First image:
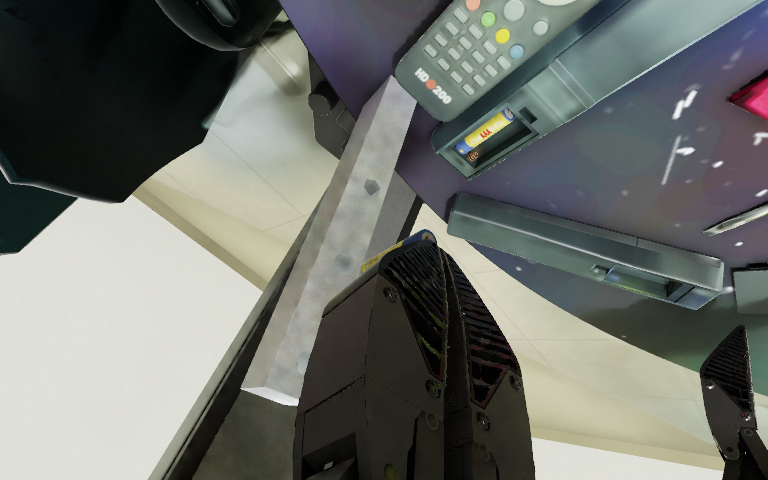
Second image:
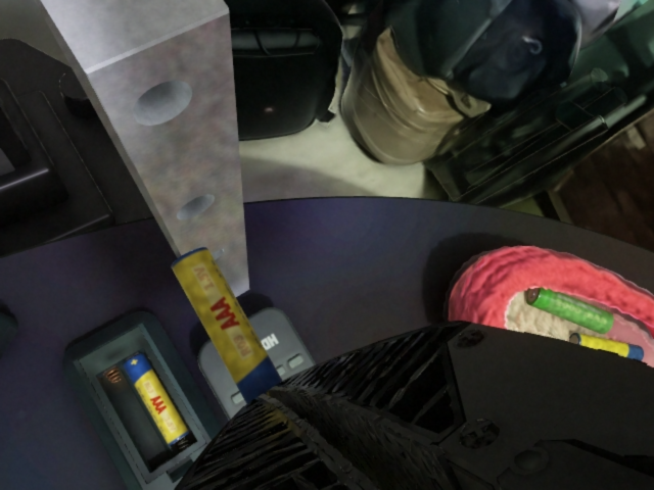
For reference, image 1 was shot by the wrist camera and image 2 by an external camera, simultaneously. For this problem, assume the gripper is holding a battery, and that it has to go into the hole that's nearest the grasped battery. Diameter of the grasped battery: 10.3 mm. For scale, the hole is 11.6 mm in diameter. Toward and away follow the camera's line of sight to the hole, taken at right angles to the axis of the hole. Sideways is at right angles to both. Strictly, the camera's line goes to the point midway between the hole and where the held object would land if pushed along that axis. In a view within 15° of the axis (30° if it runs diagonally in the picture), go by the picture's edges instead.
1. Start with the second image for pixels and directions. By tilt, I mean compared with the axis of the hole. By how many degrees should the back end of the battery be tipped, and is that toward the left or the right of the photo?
2°, toward the right.
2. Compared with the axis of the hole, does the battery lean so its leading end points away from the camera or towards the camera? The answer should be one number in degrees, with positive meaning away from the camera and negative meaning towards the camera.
-4
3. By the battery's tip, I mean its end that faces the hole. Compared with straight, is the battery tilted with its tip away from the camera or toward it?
It's tilted with its tip toward the camera.
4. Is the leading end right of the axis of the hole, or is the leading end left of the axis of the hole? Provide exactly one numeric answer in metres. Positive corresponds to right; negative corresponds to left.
-0.008
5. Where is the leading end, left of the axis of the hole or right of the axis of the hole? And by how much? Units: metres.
0.008 m left
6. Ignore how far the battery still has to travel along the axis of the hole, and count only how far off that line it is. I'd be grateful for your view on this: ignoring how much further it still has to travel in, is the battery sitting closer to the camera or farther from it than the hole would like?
closer
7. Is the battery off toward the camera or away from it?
toward
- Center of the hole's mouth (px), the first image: (344, 263)
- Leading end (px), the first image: (368, 271)
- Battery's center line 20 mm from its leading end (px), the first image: (394, 258)
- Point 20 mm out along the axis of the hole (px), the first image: (364, 252)
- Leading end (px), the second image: (188, 256)
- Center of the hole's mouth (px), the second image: (195, 207)
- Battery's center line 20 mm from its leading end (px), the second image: (226, 323)
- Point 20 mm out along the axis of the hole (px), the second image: (233, 267)
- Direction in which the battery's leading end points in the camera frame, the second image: [-0.51, -0.85, 0.11]
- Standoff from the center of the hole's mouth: 0.012 m
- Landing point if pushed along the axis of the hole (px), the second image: (165, 217)
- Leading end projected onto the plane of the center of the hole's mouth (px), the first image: (356, 277)
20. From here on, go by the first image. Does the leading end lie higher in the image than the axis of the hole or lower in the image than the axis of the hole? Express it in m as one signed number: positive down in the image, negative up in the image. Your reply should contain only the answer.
+0.009
